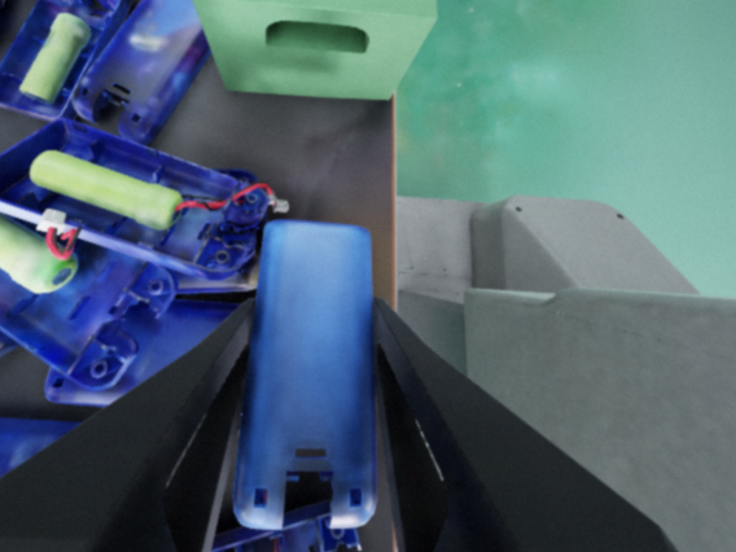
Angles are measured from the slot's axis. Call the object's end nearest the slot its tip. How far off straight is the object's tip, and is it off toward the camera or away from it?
10°, away from the camera

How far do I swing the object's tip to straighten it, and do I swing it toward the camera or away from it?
10°, toward the camera

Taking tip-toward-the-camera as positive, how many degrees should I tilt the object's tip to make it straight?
10 degrees

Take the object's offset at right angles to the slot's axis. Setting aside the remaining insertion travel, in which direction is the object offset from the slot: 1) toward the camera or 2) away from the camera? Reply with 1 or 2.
2

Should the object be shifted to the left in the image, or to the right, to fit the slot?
It should be shifted to the left.

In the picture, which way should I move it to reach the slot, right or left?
left

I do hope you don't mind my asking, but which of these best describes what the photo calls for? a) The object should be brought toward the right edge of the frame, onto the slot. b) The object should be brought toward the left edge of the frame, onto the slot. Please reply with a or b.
b
